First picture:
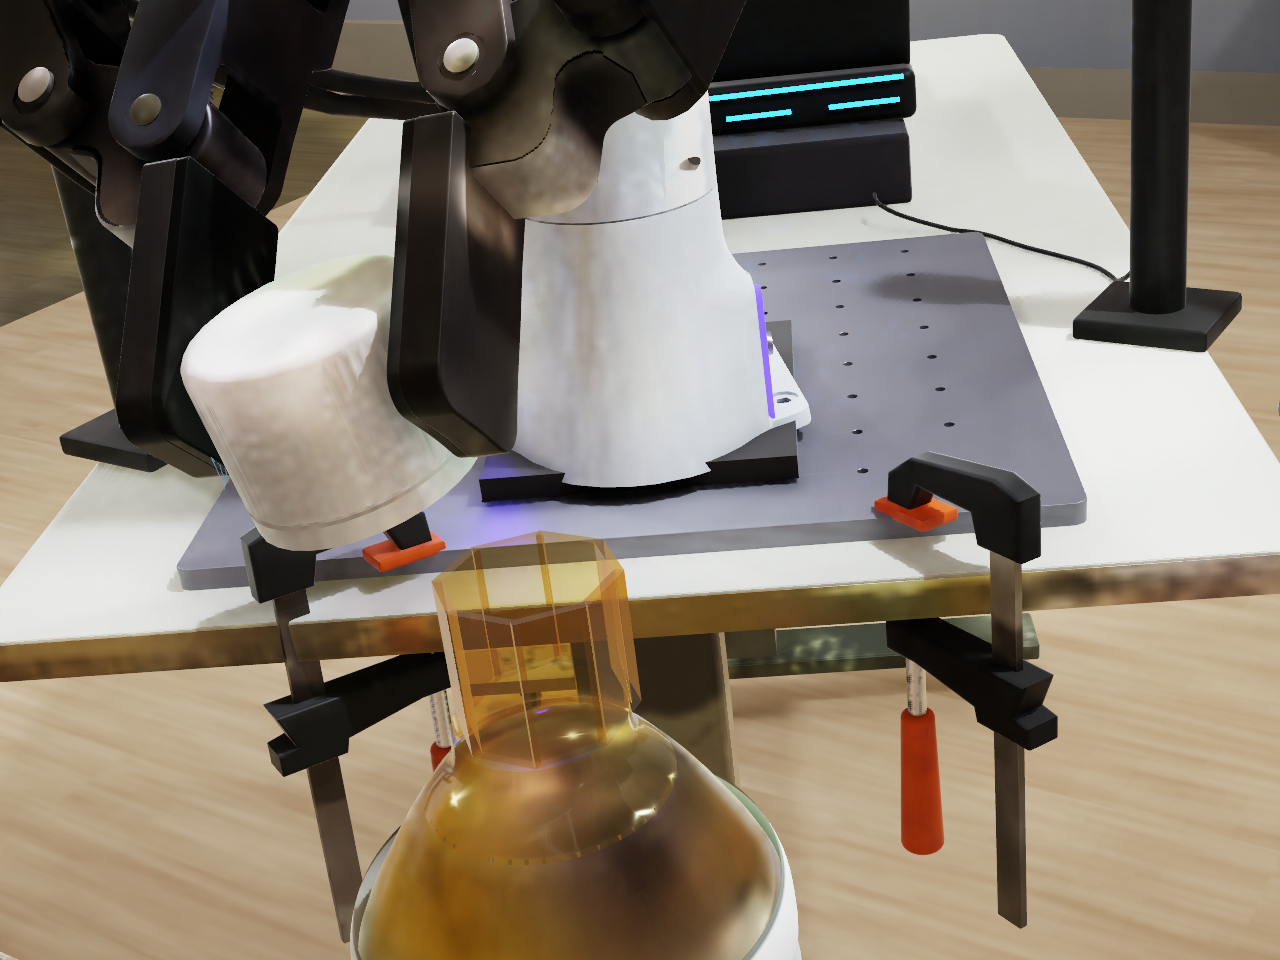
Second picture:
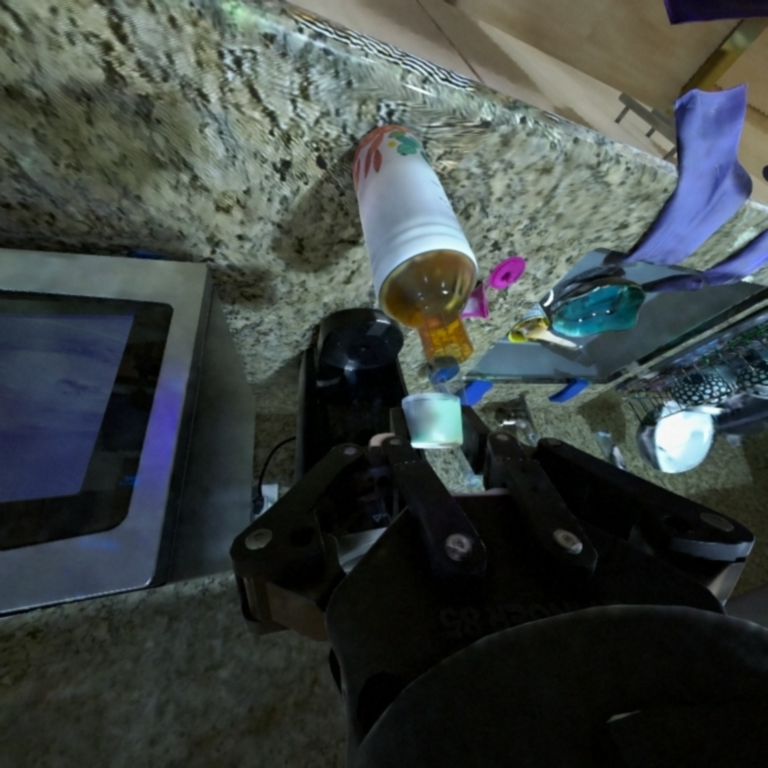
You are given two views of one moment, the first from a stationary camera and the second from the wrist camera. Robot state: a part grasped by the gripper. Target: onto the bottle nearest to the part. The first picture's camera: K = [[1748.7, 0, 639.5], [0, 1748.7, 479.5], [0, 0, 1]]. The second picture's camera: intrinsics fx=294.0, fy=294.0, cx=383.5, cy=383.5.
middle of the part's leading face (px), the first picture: [370, 475]
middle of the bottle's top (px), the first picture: [526, 575]
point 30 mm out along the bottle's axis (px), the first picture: [494, 373]
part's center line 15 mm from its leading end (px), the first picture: [322, 379]
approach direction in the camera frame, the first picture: [0.11, 0.90, 0.43]
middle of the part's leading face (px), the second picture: [430, 400]
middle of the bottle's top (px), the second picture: [450, 355]
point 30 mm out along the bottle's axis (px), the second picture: [466, 404]
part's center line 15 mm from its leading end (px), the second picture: [431, 427]
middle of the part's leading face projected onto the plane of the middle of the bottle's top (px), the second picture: [422, 369]
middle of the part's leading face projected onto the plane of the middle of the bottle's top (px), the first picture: [397, 611]
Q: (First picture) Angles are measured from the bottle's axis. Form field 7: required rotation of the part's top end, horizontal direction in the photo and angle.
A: Right, 13°
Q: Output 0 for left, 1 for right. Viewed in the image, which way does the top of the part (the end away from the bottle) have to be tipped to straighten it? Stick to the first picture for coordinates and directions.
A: 1
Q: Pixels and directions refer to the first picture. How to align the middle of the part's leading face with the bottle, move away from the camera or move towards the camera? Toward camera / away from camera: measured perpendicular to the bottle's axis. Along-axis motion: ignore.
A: away
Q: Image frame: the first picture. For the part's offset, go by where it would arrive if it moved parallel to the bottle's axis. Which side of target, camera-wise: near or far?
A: Near.
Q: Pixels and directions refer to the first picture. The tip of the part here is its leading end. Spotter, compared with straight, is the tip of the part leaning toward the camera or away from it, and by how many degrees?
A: Away from the camera, 4°
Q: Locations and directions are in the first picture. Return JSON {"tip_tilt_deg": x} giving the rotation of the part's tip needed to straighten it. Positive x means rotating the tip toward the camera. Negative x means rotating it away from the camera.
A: {"tip_tilt_deg": 4}
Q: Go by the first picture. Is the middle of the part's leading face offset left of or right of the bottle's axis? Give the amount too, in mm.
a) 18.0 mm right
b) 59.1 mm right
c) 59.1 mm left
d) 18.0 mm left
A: d
